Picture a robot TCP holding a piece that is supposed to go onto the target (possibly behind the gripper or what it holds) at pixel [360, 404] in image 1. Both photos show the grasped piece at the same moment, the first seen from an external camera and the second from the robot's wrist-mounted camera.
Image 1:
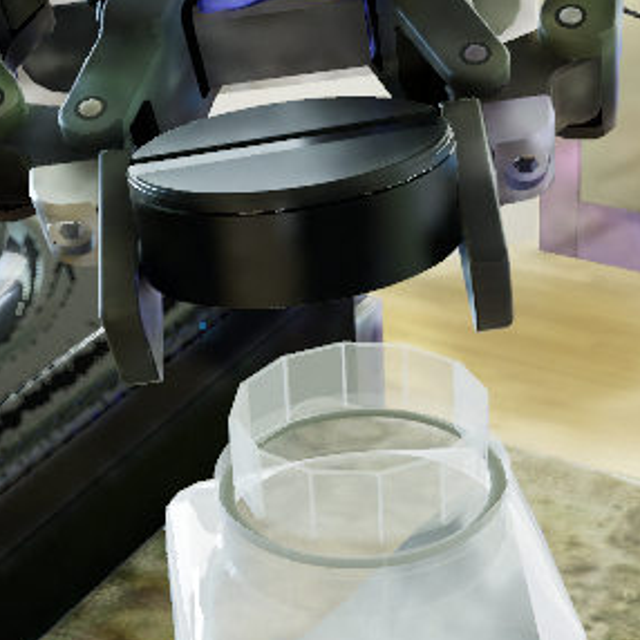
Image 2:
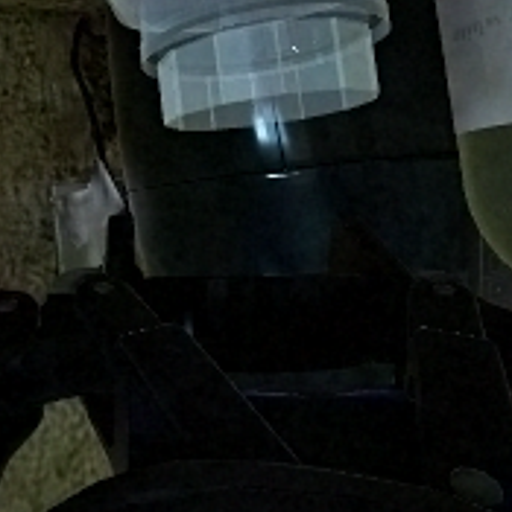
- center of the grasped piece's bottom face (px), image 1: (306, 249)
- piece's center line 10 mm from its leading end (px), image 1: (297, 194)
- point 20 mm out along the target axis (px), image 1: (356, 311)
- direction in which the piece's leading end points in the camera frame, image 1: [0.11, 0.92, 0.38]
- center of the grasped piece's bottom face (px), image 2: (243, 277)
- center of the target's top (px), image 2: (268, 112)
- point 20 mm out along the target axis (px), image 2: (279, 196)
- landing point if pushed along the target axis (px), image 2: (224, 123)
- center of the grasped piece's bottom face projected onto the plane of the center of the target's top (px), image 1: (316, 441)
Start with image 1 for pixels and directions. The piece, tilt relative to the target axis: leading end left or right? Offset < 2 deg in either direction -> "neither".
right
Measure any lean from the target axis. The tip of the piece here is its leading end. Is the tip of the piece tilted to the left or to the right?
The tip is tilted to the right.
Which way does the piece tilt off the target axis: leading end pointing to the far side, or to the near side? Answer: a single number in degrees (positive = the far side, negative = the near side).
-7
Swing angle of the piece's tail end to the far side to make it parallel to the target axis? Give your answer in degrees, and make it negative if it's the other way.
-7
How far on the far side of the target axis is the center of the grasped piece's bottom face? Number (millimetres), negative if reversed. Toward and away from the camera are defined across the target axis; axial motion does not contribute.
-12.1
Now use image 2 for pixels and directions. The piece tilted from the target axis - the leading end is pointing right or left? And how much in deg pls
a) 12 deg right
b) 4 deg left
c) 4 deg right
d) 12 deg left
c
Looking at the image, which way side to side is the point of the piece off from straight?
Right
